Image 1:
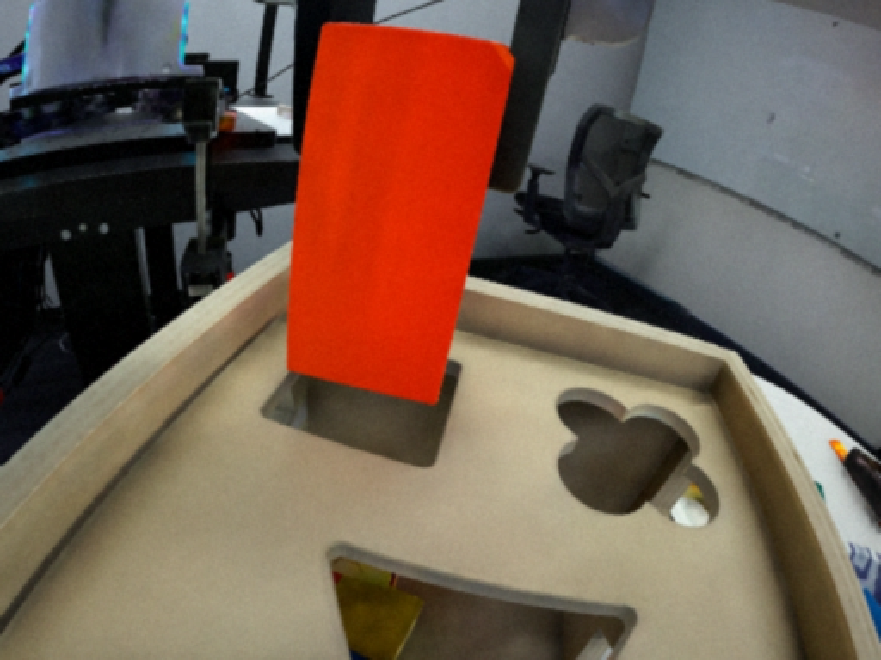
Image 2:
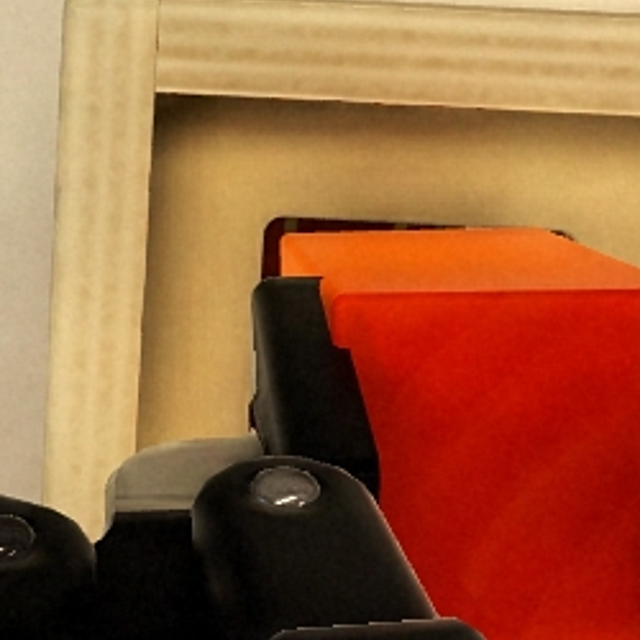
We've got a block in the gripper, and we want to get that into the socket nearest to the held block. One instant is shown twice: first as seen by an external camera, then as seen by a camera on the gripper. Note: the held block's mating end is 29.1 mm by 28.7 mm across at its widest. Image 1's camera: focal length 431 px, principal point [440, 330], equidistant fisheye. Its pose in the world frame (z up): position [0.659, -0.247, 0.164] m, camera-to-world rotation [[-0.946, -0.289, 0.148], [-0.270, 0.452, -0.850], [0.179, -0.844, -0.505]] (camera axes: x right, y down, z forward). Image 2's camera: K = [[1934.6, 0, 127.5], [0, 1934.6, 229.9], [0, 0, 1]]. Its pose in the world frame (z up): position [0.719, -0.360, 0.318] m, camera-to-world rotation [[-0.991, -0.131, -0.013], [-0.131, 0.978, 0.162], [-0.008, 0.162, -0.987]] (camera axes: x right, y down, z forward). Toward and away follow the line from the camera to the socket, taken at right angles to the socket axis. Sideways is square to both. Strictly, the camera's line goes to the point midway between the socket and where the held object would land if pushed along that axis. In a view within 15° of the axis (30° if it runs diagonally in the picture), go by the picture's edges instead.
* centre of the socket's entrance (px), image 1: [370, 387]
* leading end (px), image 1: [375, 353]
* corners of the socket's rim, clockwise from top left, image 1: [328, 327], [463, 363], [432, 470], [256, 413]
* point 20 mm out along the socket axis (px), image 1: [380, 303]
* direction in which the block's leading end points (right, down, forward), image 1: [-0.18, 0.88, 0.43]
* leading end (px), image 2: [415, 361]
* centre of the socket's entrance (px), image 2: [409, 377]
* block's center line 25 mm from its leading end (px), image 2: [450, 399]
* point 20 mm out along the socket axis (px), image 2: [435, 423]
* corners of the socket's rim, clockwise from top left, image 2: [264, 215], [578, 231], [550, 534], [245, 518]
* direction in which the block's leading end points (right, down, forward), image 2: [0.01, -0.08, 1.00]
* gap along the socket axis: 6.5 mm
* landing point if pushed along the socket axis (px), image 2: [407, 348]
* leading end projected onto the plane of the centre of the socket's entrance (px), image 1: [373, 377]
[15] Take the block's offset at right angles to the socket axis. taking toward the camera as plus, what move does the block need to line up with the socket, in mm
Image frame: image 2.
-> -3.0 mm
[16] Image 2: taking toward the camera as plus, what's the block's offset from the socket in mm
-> +3.0 mm
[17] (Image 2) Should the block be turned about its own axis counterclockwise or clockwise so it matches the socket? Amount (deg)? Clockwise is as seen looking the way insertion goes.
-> clockwise, 5 degrees
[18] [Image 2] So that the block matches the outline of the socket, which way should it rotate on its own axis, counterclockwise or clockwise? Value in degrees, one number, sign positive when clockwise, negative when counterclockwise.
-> 5
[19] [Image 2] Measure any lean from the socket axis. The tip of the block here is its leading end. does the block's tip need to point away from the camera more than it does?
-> no
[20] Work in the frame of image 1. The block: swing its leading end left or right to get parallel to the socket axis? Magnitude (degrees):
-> right, 1 degree
